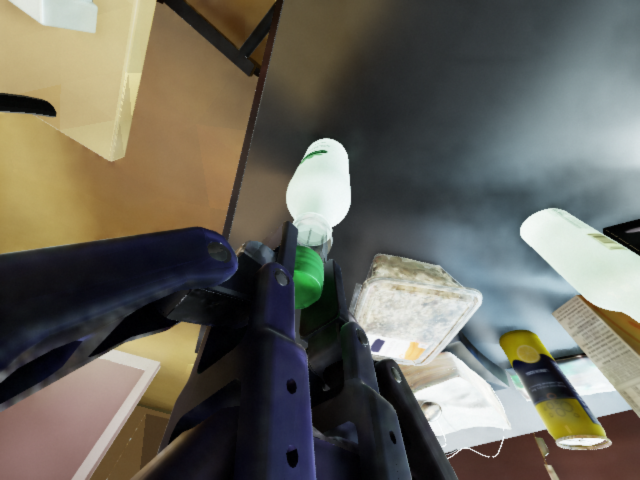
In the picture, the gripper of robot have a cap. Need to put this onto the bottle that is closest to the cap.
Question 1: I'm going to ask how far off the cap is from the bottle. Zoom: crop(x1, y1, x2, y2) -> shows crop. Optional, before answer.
crop(250, 210, 360, 320)
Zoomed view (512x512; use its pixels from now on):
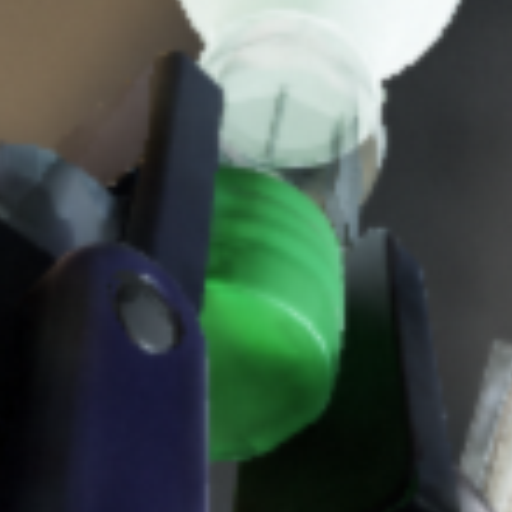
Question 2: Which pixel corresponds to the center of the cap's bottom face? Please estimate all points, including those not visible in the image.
(220, 256)
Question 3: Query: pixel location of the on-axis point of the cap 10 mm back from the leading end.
(210, 322)
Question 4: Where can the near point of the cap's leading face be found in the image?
(241, 159)
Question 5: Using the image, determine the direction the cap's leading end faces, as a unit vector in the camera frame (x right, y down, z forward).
[0.01, -0.56, 0.83]
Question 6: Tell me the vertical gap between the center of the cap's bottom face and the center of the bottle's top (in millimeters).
4.1
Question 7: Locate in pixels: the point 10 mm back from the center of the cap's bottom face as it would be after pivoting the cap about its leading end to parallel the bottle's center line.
(202, 325)
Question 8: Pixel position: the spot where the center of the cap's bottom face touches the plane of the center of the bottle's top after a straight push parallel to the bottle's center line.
(226, 230)
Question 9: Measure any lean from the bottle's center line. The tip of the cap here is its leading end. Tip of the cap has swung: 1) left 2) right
1
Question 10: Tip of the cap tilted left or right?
Left
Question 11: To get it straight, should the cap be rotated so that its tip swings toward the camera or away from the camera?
Toward the camera
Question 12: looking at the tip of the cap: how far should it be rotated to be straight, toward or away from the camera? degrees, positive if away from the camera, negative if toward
-3°
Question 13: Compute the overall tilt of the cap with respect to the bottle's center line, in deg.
5
